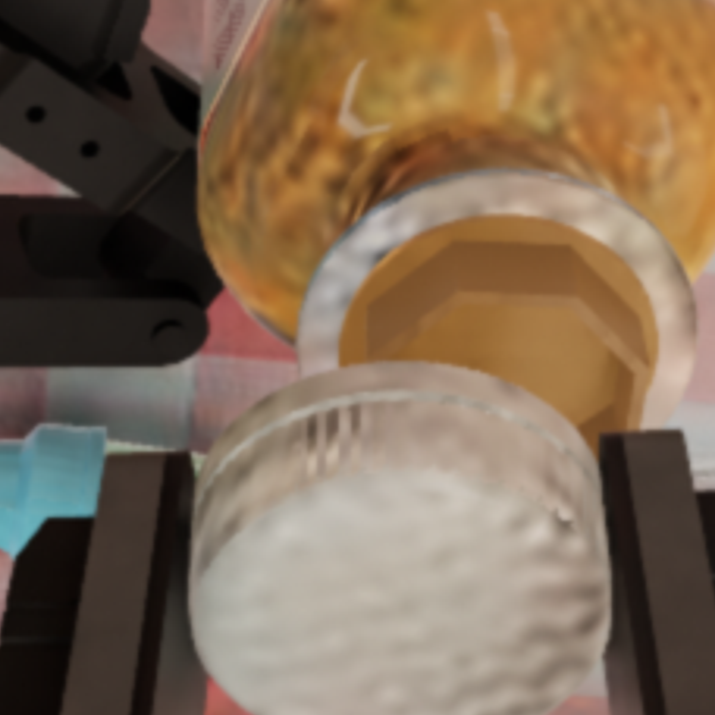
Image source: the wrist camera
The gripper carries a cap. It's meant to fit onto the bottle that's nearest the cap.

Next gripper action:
Swing the cap's rear end 7° towards the camera, pivoting on its leading end. Move the cap 11 mm right and 13 mm away from the camera. Then guide it straight on.
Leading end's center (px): (399, 513)
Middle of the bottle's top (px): (504, 411)
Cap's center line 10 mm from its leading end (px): (400, 599)
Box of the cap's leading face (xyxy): [192, 359, 605, 647]
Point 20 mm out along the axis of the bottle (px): (518, 538)
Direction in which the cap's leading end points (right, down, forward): [-0.02, -0.71, 0.70]
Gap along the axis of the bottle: 31 mm
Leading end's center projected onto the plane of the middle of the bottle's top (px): (390, 314)
